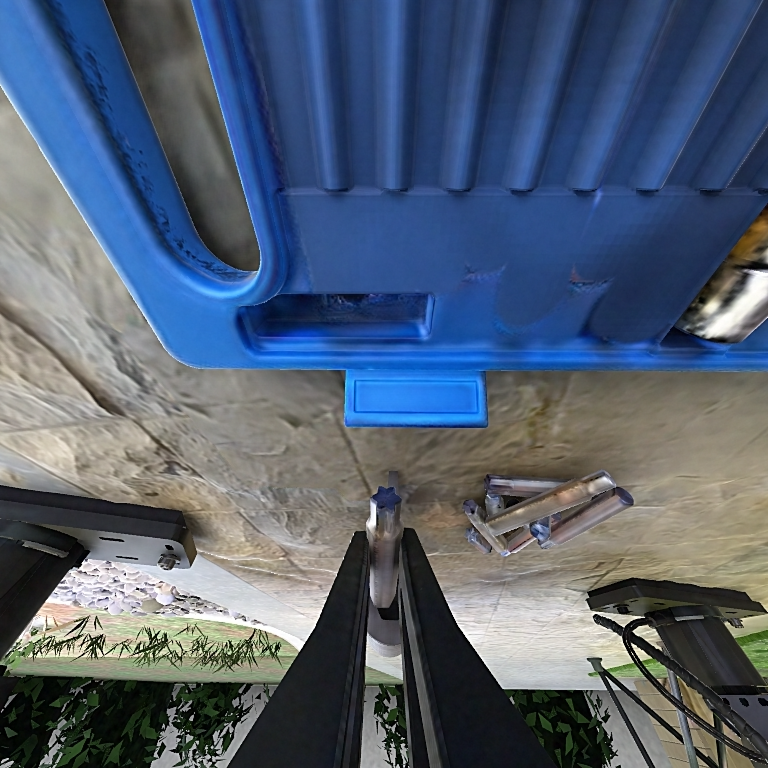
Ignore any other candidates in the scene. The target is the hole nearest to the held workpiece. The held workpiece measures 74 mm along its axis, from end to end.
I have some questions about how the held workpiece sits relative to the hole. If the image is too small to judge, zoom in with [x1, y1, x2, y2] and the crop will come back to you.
[330, 550, 430, 650]
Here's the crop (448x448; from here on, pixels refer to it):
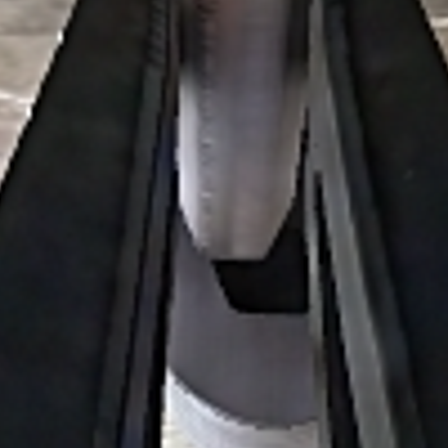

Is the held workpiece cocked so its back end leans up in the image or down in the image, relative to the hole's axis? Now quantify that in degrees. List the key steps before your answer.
Leading end at [234, 197]
30 mm back along its center line: [239, 71]
If it were straight, that would be at [232, 99]
The difference has a component of 28.9 px up in the image
At about 14.78 px/mm, that's 28.9 / 14.78 = 2.0 mm
Its back end leans asin(2.0 / 30) = 4° that way, so its leading end points down in the image
So: 4° up

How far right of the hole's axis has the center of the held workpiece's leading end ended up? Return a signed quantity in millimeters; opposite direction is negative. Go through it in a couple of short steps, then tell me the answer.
Leading end at [234, 197], hole at [271, 228]
Gap along the axis ≈ 1.3 mm
Pushed straight in, it lands at [235, 201]
Its miss has a component of 36.0 px left
Scale that way ≈ 10.61 px/mm
Offset = 36.0 / 10.61 = 3.4 mm
So: -3.4

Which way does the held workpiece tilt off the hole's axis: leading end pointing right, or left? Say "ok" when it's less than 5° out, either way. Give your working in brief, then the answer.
Leading end at [234, 197]
30 mm back along its center line: [239, 71]
If it were straight, that would be at [232, 99]
The difference has a component of 6.9 px right
At about 12.69 px/mm, that's 6.9 / 12.69 = 0.5 mm
Its back end leans asin(0.5 / 30) = 1° that way, so its leading end points left
So: ok

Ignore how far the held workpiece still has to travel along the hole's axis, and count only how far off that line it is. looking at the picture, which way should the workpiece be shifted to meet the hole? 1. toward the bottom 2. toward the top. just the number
1
